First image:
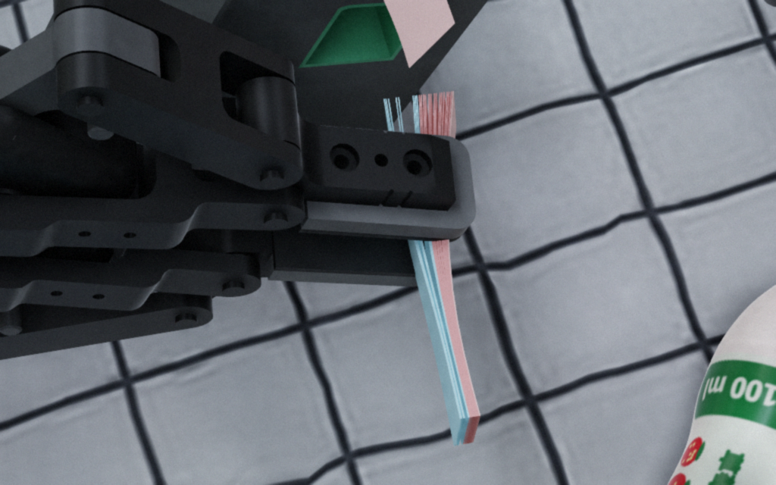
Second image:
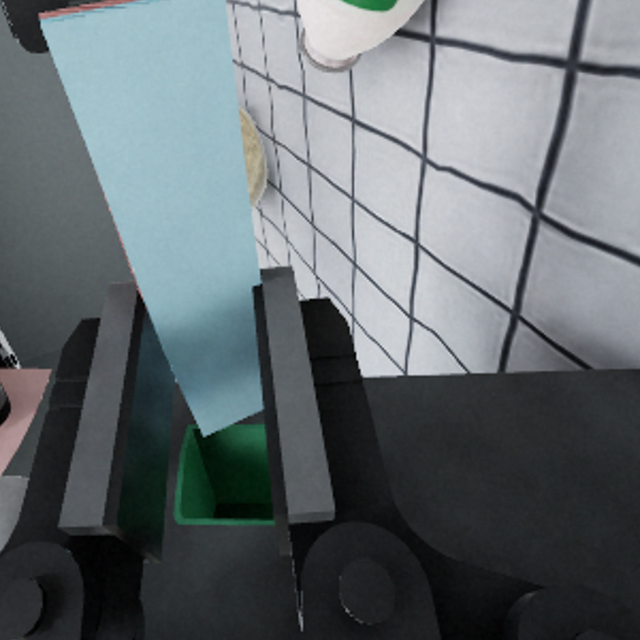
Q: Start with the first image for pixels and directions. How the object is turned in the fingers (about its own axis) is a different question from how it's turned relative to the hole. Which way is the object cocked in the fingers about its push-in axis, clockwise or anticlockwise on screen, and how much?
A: anticlockwise, 22°
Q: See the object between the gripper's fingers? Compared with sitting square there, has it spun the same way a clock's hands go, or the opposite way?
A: It has spun the opposite way to a clock's hands, by 22°.
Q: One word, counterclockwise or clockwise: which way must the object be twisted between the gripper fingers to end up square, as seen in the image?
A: clockwise
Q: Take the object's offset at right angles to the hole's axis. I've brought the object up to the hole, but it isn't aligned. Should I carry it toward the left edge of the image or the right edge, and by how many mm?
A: The left edge, 6.1 mm
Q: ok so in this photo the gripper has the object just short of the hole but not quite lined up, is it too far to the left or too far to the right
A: too far to the right
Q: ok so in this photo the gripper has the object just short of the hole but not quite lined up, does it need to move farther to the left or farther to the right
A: farther to the left
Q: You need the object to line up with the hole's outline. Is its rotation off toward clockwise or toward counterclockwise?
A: It's off toward counterclockwise.
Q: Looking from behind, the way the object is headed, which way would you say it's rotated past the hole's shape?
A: Counterclockwise.
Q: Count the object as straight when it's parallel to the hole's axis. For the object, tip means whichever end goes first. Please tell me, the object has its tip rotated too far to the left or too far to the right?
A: Too far to the right.
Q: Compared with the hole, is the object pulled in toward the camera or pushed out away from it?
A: Pushed out
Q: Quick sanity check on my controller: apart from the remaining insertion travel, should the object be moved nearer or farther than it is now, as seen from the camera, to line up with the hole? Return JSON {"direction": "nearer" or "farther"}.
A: {"direction": "nearer"}
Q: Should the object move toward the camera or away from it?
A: toward
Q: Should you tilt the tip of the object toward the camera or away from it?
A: toward
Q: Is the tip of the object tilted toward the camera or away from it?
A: away
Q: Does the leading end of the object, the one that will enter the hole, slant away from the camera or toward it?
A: away
